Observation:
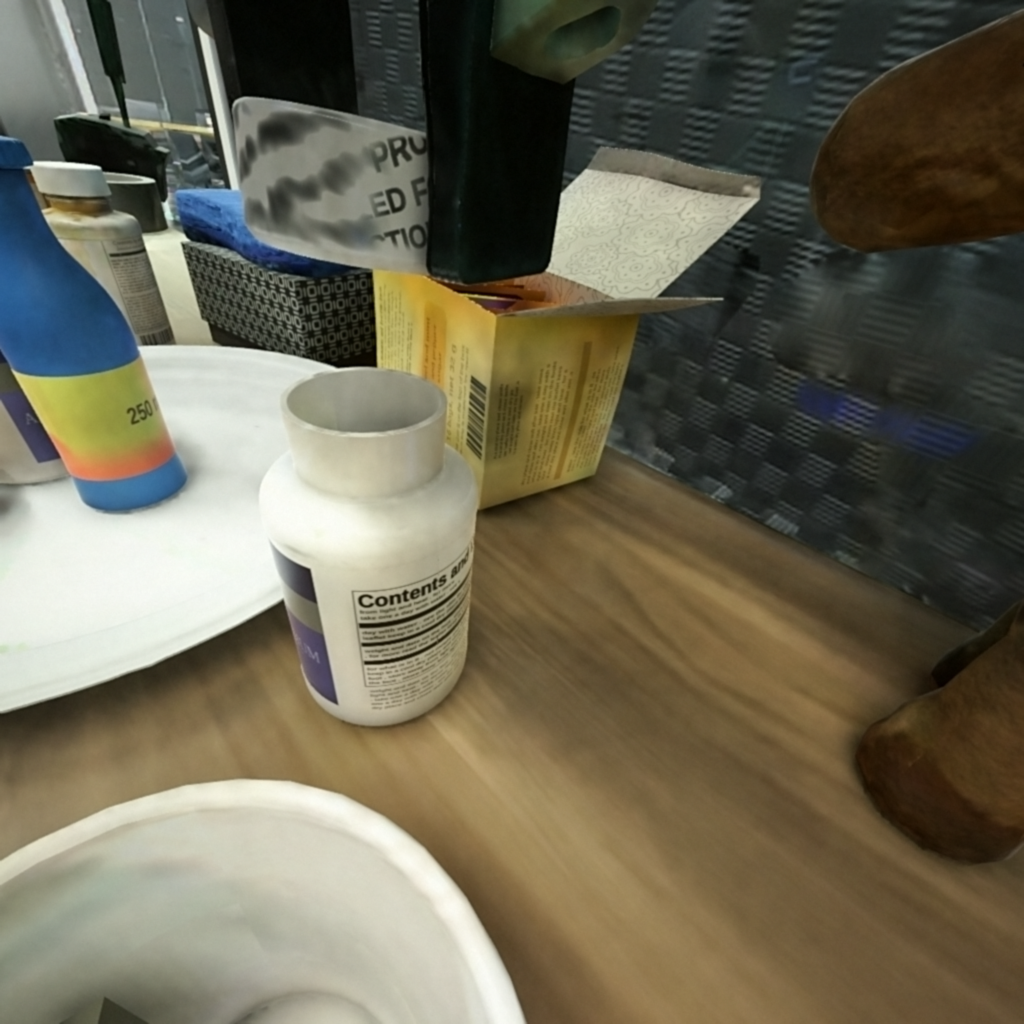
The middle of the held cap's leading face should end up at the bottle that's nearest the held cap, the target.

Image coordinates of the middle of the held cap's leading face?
[373, 254]

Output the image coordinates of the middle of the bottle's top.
[366, 397]

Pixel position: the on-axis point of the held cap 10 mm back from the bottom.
[374, 184]

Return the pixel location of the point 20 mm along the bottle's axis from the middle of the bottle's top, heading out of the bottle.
[357, 285]

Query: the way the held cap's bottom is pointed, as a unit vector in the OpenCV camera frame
[-0.17, 0.83, 0.53]

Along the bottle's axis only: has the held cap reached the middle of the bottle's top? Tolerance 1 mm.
no

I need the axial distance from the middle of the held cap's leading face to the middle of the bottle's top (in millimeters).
24

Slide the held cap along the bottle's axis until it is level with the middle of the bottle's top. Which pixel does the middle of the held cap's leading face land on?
[381, 387]

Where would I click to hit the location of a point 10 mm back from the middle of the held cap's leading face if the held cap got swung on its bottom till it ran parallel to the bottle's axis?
[368, 183]

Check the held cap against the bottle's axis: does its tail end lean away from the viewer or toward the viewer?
away

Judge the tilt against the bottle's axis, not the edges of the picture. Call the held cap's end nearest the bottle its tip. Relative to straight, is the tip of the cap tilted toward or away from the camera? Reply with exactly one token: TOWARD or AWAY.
TOWARD

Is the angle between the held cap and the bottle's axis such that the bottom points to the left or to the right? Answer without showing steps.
left

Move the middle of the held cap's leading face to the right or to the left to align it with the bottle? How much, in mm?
3 mm left

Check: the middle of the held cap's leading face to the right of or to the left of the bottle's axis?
right

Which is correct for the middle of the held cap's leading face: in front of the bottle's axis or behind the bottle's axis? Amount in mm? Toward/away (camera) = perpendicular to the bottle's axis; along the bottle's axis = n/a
5 mm behind

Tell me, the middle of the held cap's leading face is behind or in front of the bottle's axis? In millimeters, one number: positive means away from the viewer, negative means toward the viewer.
+5

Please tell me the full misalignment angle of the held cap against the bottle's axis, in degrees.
6.1
